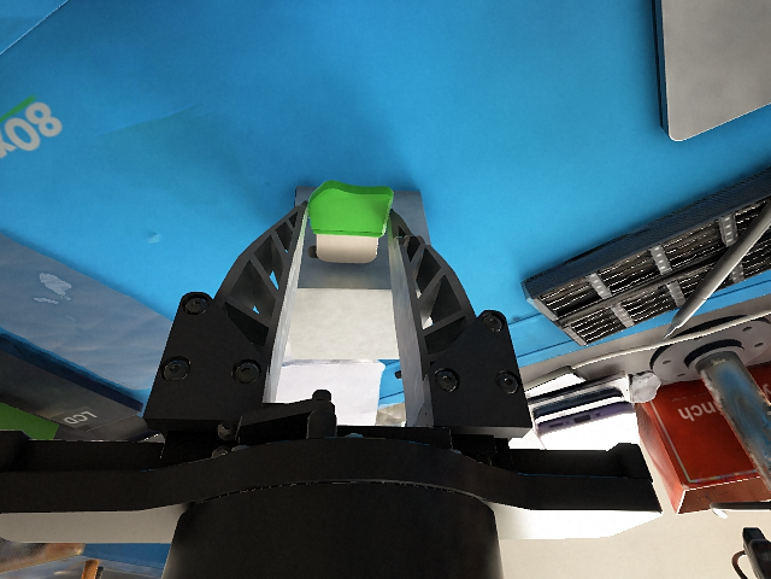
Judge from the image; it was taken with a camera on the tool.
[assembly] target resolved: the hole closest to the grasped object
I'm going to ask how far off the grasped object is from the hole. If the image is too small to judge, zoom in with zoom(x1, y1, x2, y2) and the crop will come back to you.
zoom(210, 60, 450, 300)
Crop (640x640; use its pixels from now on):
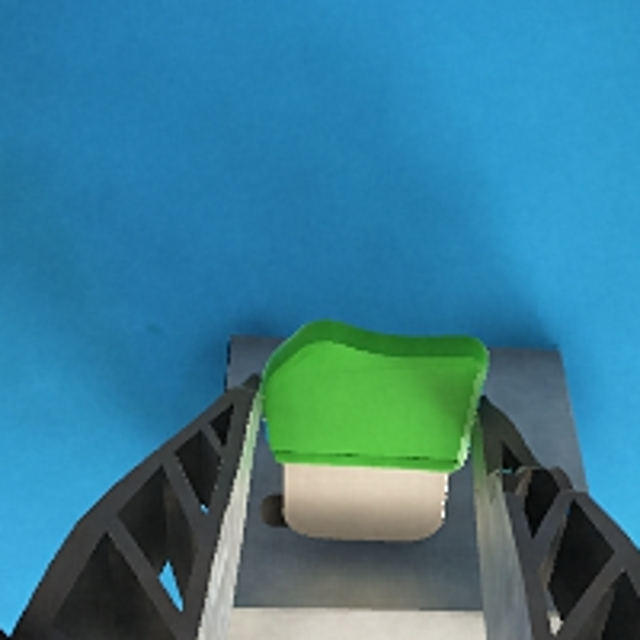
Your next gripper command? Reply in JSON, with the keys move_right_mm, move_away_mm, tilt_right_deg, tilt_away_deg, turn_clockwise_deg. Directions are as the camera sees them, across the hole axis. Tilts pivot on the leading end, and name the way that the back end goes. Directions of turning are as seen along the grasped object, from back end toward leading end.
{"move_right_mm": -1.9, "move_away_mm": 10.5, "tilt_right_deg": 0, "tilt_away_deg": 13, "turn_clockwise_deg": -1}
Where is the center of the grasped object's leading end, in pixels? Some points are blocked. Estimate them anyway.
(362, 539)
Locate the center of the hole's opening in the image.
(352, 512)
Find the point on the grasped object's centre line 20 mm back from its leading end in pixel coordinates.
(367, 465)
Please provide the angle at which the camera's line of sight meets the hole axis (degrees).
46°
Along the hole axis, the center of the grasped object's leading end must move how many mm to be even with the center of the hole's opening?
4 mm
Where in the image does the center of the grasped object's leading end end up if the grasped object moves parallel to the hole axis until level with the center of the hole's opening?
(361, 557)
